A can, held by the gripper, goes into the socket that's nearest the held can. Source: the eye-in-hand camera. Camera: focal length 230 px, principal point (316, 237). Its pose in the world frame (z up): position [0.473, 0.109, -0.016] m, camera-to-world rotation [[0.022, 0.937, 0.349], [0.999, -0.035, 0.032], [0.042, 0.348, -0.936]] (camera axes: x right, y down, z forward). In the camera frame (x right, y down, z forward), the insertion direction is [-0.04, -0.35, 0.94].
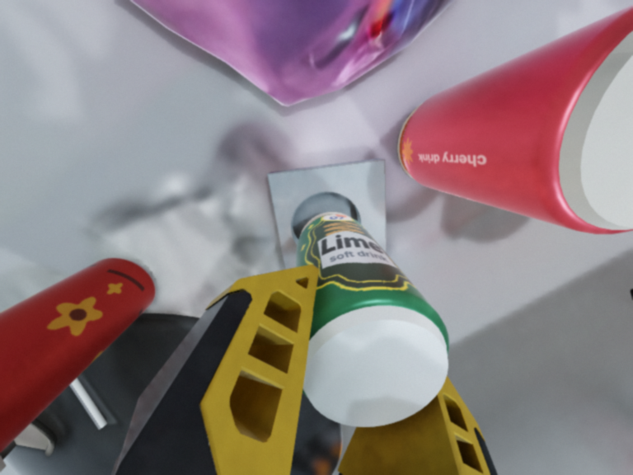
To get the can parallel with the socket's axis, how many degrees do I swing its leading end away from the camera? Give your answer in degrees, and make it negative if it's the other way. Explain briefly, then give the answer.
Leading end at (331, 243)
50 mm back along its center line: (341, 272)
If it were straight, that would be at (339, 273)
The difference has a component of 0.4 px closer to the camera
At about 1.42 px/mm, that's 0.4 / 1.42 = 0.3 mm
Its tail end leans asin(0.3 / 50) = 0° that way
Final answer: 0
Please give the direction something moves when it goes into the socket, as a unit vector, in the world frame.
[0.00, 0.00, -1.00]
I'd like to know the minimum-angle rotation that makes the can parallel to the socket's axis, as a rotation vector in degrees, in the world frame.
[1, 1, 0]
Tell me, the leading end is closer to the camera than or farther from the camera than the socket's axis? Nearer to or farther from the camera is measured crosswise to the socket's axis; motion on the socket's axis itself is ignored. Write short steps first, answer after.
Leading end at (331, 243), socket at (326, 227)
Gap along the axis ≈ 1.4 mm
Pushed straight in, it lands at (331, 242)
Its miss has a component of 16.0 px farther from the camera
Scale that way ≈ 1.15 px/mm
Offset = 16.0 / 1.15 = 13.9 mm
Final answer: Farther
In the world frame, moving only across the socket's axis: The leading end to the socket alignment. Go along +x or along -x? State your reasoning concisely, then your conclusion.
Move right ≈ -0.6 mm, along [-0.25, 0.97, 0.00]
Move farther from the camera ≈ -13.9 mm, along [0.97, 0.25, 0.00]
x: -0.6 × -0.25 + -13.9 × 0.97 = -13.3 mm
Final answer: -x
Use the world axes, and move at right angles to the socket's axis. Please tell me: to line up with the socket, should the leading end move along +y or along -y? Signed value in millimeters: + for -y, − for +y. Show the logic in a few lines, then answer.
Move right ≈ -0.6 mm, along [-0.25, 0.97, 0.00]
Move farther from the camera ≈ -13.9 mm, along [0.97, 0.25, 0.00]
y: -0.6 × 0.97 + -13.9 × 0.25 = -4.1 mm
Final answer: +4.1
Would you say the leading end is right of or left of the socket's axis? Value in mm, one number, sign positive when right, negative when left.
+0.6
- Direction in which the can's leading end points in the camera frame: [-0.06, -0.34, 0.94]
